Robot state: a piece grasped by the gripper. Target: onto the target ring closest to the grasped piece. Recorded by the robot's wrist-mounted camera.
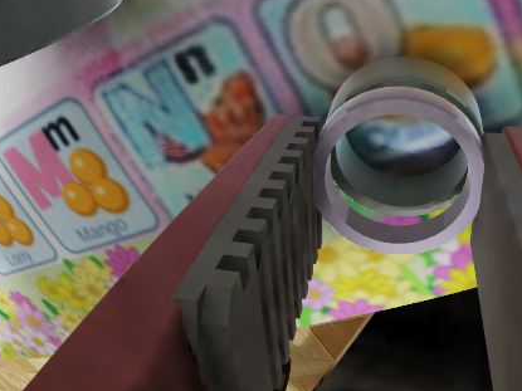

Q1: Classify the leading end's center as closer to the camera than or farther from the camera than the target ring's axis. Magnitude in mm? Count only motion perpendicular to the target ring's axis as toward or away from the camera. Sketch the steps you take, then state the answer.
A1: Leading end at [398, 167], target ring at [402, 153]
Gap along the axis ≈ 4.1 mm
Pushed straight on, it lands at [400, 151]
Its miss has a component of 1.8 px closer to the camera
Scale that way ≈ 5.75 px/mm
Offset = 1.8 / 5.75 = 0.3 mm
Answer: Closer, 0.3 mm
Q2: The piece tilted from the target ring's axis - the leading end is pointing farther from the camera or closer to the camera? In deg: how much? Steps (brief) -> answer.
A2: If it were straight, the piece would be seen about 34° from end-on
It's seen about 26° from end-on
Its rear end leans 34 - 26 = 8° closer to the camera, so its leading end points farther from the camera
Answer: Farther, 8 deg
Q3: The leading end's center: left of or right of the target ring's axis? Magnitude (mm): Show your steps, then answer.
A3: Leading end at [398, 167], target ring at [402, 153]
Gap along the axis ≈ 4.1 mm
Pushed straight on, it lands at [400, 151]
Its miss has a component of 2.5 px left
Scale that way ≈ 6.79 px/mm
Offset = 2.5 / 6.79 = 0.4 mm
Answer: Left, 0.4 mm
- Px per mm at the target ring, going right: 6.8
